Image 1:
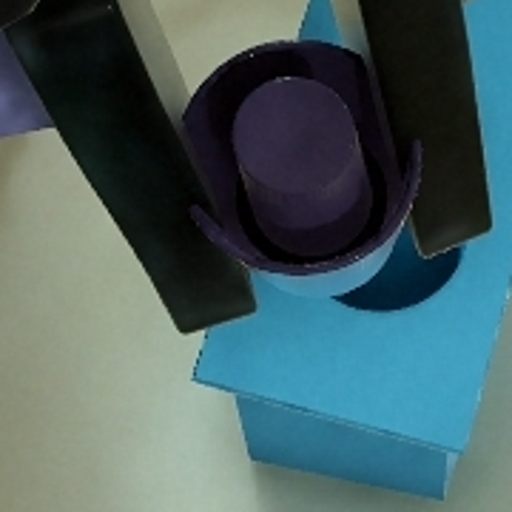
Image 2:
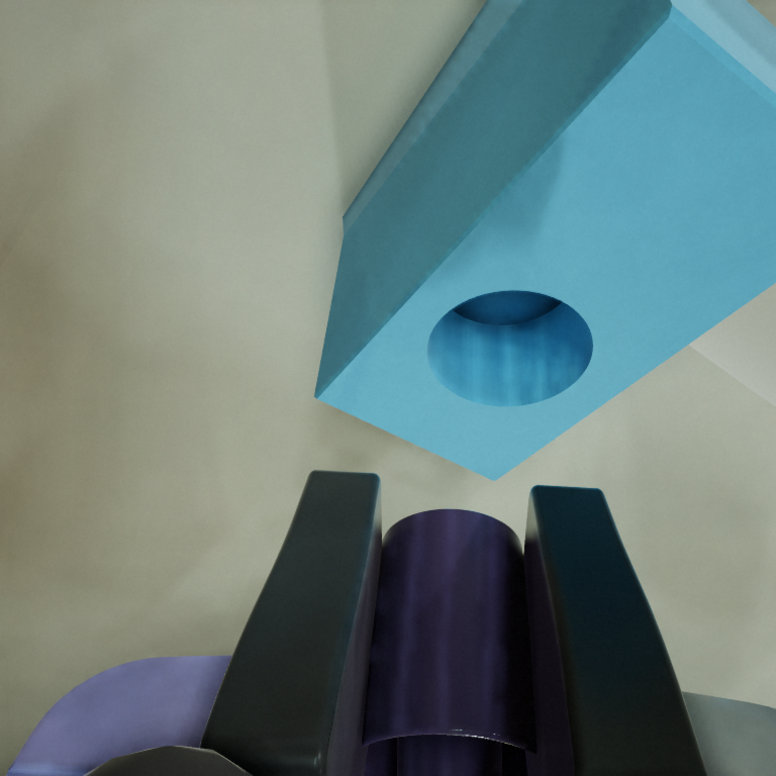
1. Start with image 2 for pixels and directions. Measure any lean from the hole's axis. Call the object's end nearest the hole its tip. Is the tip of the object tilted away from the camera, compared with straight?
Yes
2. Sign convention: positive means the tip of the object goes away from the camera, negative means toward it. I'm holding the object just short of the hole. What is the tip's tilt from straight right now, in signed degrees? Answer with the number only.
2
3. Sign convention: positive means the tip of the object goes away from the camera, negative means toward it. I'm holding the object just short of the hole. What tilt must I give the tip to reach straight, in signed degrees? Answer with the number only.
-2
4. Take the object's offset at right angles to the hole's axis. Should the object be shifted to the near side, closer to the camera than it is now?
Yes
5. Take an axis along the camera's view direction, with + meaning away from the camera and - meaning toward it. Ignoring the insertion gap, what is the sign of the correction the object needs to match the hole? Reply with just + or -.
-
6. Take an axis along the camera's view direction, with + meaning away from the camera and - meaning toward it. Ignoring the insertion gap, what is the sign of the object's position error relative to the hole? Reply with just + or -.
+
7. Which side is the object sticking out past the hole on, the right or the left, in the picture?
left
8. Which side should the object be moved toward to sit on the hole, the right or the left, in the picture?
right
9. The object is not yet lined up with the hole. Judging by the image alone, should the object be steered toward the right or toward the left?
Toward the right
